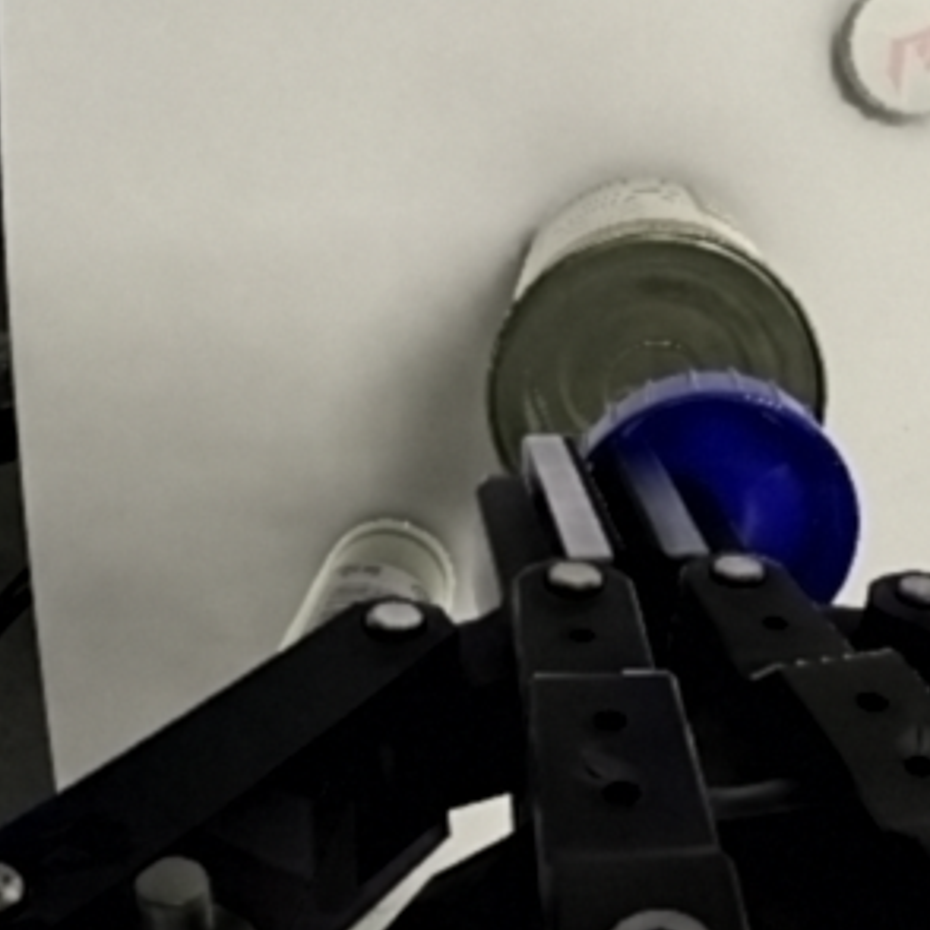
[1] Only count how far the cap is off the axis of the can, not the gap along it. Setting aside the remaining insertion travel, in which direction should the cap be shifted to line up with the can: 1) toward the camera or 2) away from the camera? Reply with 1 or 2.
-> 2
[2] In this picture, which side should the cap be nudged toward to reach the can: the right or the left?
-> It should be nudged toward the left.
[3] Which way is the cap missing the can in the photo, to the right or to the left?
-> It's missing it to the right.
